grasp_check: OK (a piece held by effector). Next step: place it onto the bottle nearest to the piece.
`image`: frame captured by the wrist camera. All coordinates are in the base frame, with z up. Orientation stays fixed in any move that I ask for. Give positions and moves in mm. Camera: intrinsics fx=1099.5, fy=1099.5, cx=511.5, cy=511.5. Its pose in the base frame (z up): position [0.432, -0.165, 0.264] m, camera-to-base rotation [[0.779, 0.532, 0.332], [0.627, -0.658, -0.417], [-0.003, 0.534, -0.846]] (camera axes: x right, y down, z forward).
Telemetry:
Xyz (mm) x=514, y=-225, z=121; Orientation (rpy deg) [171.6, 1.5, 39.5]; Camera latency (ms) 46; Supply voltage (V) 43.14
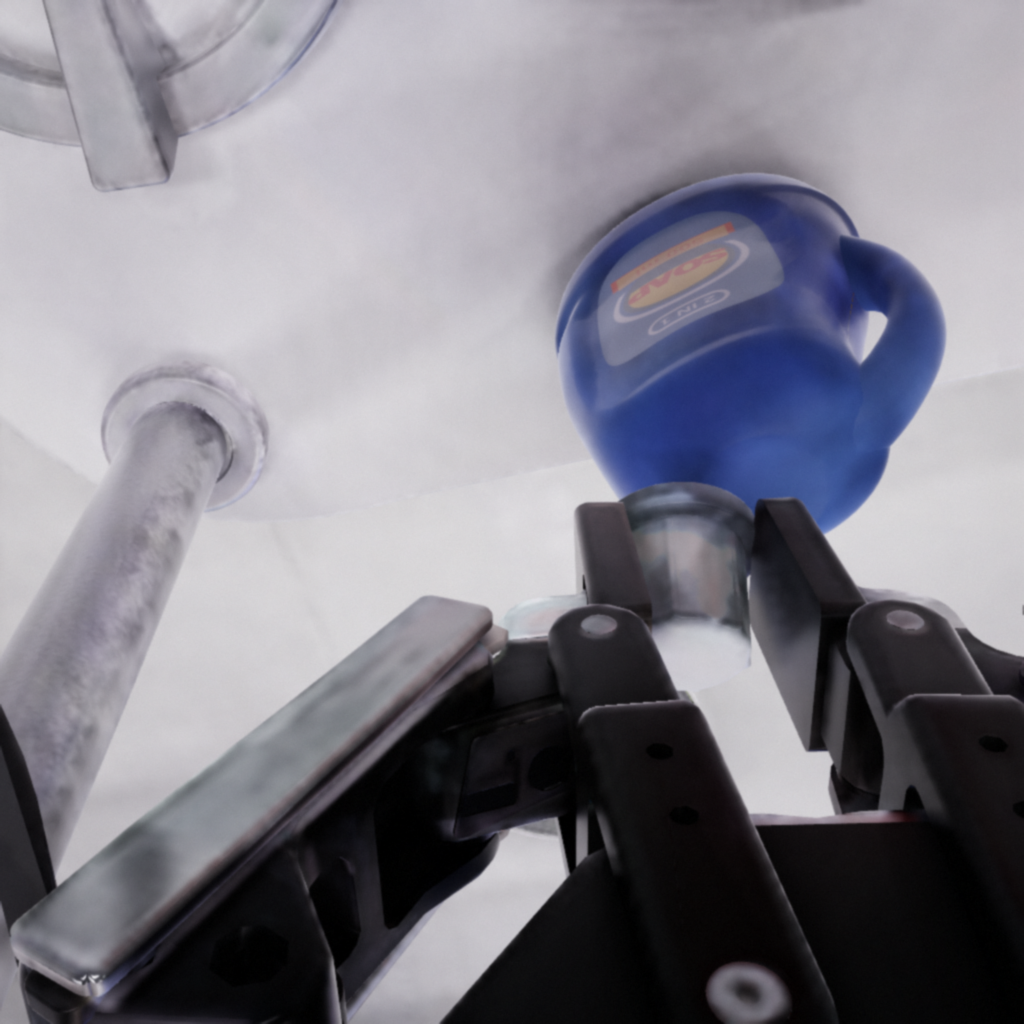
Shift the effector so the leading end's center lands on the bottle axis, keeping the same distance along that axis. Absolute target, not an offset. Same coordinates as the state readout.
x=527, y=-214, z=121
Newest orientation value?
[171.6, 1.5, 39.5]
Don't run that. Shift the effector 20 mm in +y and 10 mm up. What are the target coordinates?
x=514, y=-205, z=131
